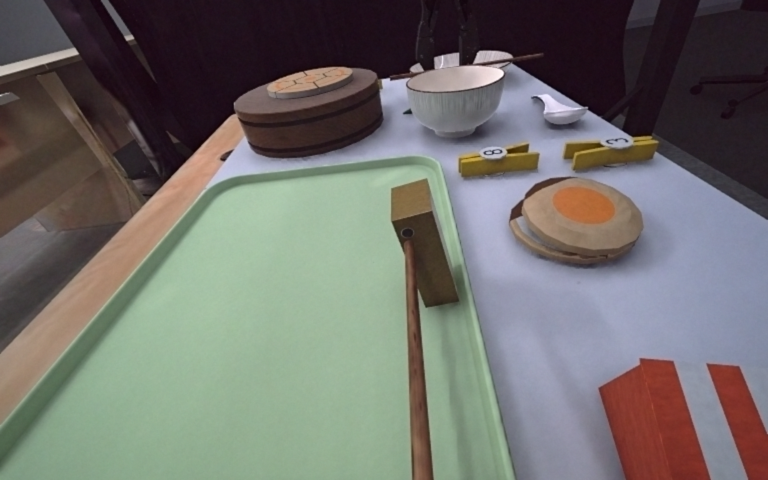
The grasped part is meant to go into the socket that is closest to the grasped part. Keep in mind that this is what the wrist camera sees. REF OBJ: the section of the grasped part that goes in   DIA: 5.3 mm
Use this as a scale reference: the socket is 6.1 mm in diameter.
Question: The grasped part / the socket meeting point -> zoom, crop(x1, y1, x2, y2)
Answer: crop(350, 200, 450, 300)
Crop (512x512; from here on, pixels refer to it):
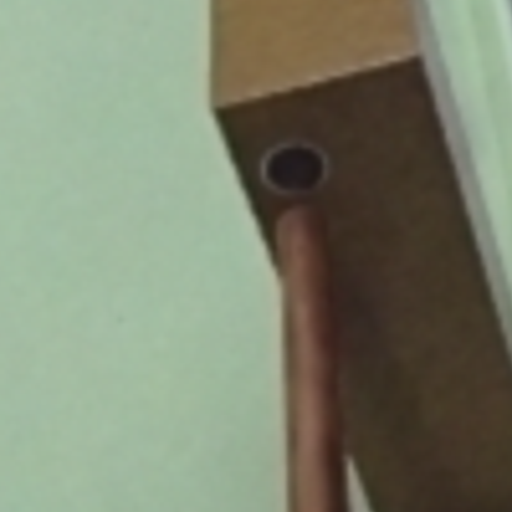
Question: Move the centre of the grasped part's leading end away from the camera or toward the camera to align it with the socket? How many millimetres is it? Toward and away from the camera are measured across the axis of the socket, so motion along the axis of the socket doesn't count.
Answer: 6.0 mm toward
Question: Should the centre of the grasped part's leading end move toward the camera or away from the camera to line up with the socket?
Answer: toward
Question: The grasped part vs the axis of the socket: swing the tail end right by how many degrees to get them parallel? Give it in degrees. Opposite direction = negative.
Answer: 0
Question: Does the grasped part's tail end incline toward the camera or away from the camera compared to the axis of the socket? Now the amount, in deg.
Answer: 4° toward
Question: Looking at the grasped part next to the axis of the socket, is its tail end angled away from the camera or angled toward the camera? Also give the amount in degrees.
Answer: 4° toward
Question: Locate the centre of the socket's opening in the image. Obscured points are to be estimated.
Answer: (294, 169)
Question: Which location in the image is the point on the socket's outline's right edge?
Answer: (324, 167)
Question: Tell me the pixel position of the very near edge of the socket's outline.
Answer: (293, 145)
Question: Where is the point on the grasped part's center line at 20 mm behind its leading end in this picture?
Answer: (309, 343)
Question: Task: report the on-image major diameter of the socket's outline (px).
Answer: 59
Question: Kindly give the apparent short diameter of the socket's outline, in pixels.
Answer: 46
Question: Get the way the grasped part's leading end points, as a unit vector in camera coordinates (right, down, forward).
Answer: [0.03, -0.57, 0.82]
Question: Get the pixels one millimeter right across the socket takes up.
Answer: 9.6
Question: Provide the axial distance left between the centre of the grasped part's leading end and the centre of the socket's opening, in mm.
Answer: 1.5
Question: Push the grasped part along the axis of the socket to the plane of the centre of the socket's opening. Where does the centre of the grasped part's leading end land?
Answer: (302, 213)
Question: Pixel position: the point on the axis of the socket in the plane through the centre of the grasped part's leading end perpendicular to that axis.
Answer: (295, 177)
